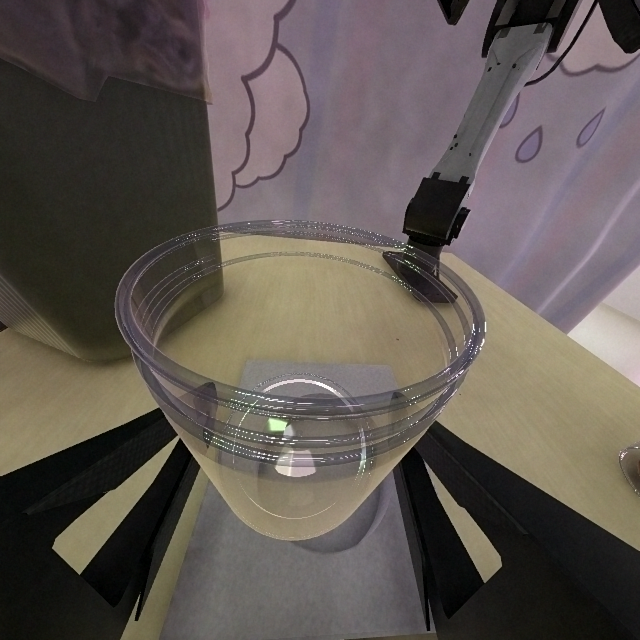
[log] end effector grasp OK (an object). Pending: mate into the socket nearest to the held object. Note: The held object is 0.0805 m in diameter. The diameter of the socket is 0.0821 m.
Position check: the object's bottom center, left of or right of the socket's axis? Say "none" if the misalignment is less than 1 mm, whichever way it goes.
Left
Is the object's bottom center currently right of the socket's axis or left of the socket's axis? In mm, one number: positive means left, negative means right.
16.1
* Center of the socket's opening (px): [324, 453]
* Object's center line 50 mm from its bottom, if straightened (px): [304, 379]
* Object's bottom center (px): [299, 436]
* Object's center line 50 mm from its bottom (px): [303, 381]
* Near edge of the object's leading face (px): [275, 531]
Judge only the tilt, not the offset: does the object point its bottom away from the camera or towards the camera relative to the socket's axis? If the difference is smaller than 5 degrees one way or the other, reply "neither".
neither
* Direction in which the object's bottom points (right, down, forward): [-0.10, 0.78, 0.62]
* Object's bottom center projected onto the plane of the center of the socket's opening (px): [297, 451]
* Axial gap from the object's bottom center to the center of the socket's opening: 20.7 mm
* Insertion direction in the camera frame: [-0.10, 0.79, 0.61]
